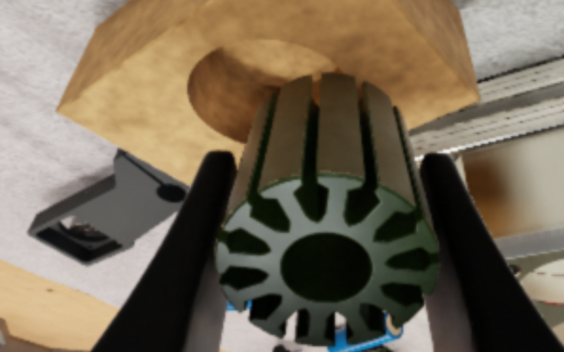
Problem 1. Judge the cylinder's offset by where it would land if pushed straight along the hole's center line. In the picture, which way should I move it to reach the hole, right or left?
left

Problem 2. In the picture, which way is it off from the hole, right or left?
right

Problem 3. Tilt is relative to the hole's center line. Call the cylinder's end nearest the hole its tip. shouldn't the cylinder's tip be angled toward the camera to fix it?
yes

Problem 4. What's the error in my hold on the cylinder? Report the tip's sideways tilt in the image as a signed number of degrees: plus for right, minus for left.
1.6°

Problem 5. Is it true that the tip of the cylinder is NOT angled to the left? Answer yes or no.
yes

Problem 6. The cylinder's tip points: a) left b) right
b
